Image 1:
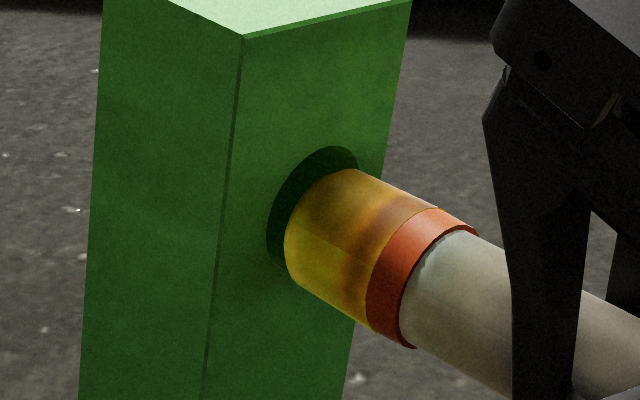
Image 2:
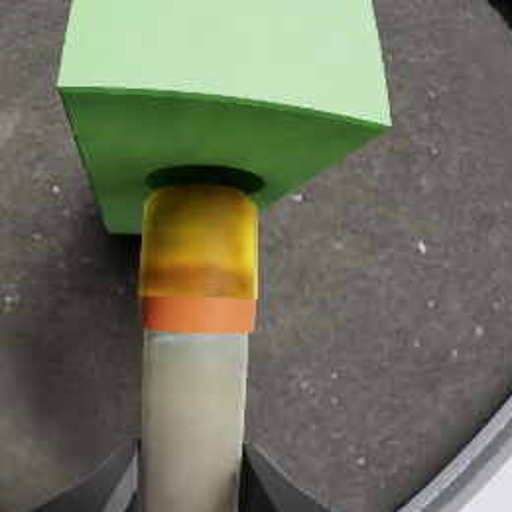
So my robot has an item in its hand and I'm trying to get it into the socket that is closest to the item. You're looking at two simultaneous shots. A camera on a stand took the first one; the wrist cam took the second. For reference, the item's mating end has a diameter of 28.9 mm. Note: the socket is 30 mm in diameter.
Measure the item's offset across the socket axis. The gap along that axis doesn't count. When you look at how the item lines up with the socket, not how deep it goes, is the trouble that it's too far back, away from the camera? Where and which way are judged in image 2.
Yes

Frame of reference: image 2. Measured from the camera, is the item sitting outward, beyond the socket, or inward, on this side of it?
Outward

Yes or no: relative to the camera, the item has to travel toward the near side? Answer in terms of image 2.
Yes

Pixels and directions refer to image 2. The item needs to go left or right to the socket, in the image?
Right
